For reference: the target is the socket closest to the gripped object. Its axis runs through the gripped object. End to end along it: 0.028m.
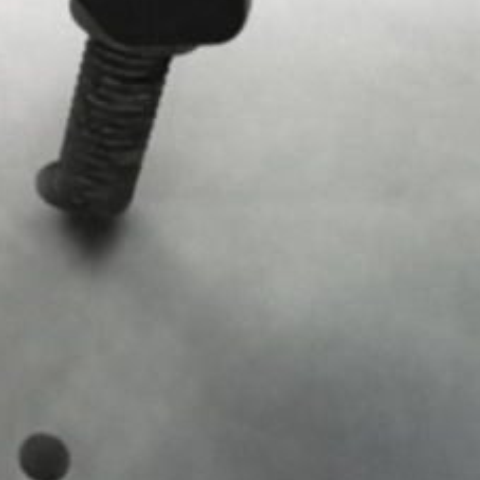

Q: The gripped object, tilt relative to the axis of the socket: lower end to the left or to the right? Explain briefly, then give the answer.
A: Lower end at (91, 192)
10 mm back along its center line: (112, 113)
If it were straight, that would be at (100, 110)
The difference has a component of 11.8 px to the right
At about 10.31 px/mm, that's 11.8 / 10.31 = 1.1 mm
Its upper end leans asin(1.1 / 10) = 6° that way, so its lower end points to the left
Answer: left
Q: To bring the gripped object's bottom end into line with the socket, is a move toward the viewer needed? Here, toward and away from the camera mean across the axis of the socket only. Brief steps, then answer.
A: Lower end at (91, 192), socket at (76, 184)
Gap along the axis ≈ 2.0 mm
Pushed straight in, it lands at (90, 208)
Its miss has a component of 21.3 px toward the viewer
Scale that way ≈ 6.02 px/mm
Offset = 21.3 / 6.02 = 3.5 mm
Answer: no
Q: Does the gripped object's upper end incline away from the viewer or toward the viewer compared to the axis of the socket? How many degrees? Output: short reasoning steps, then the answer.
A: Lower end at (91, 192)
10 mm back along its center line: (112, 113)
If it were straight, that would be at (100, 110)
The difference has a component of 0.8 px toward the viewer
At about 5.54 px/mm, that's 0.8 / 5.54 = 0.1 mm
Its upper end leans asin(0.1 / 10) = 1° that way, so its lower end points away from the viewer
Answer: toward, 1°
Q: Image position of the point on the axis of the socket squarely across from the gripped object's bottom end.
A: (78, 169)
